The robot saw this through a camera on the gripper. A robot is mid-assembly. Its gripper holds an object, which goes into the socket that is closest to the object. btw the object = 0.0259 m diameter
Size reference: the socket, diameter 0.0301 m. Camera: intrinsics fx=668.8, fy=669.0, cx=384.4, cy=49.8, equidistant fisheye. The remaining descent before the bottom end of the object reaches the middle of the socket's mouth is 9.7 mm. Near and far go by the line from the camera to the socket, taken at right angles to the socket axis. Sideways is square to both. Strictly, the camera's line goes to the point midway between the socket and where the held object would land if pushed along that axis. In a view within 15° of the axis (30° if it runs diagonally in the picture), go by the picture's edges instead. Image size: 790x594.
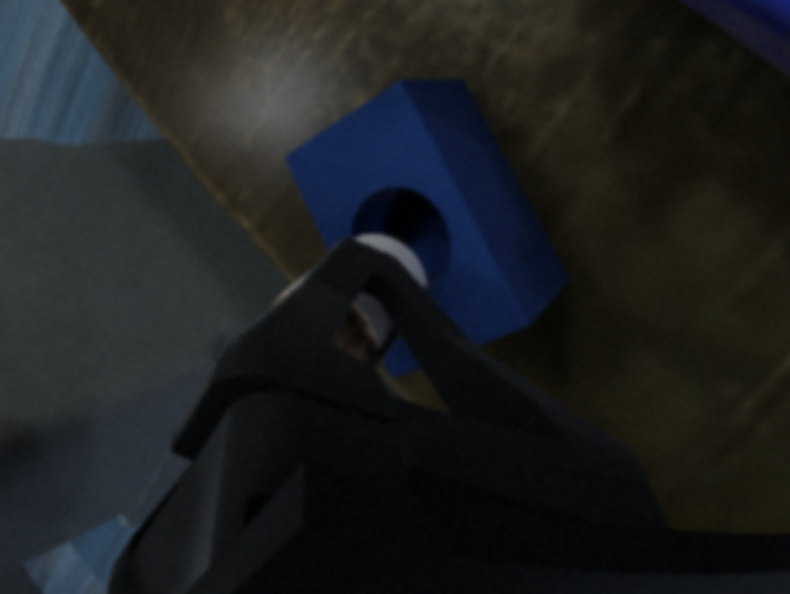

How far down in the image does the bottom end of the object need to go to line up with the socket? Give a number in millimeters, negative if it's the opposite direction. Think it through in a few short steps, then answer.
Leading end at (379, 280), socket at (399, 241)
Gap along the axis ≈ 9.7 mm
Pushed straight in, it lands at (397, 271)
Its miss has a component of 25.5 px down in the image
Scale that way ≈ 3.69 px/mm
Offset = 25.5 / 3.69 = 6.9 mm
=> -6.9
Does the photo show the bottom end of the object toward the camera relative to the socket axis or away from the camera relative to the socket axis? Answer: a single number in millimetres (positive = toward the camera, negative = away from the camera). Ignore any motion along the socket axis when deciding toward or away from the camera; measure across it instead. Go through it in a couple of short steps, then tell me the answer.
Leading end at (379, 280), socket at (399, 241)
Gap along the axis ≈ 9.7 mm
Pushed straight in, it lands at (397, 271)
Its miss has a component of 14.6 px away from the camera
Scale that way ≈ 3.17 px/mm
Offset = 14.6 / 3.17 = 4.6 mm
=> -4.6
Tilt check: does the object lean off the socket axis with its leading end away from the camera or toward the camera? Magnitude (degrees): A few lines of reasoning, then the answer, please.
Leading end at (379, 280)
10 mm back along its center line: (364, 295)
If it were straight, that would be at (358, 290)
The difference has a component of 3.0 px toward the camera
At about 3.31 px/mm, that's 3.0 / 3.31 = 0.9 mm
Its back end leans asin(0.9 / 10) = 5° that way, so its leading end points away from the camera
=> away, 5°
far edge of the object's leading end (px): (340, 298)
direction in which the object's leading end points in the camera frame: [0.34, -0.06, 0.94]
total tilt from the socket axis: 11°
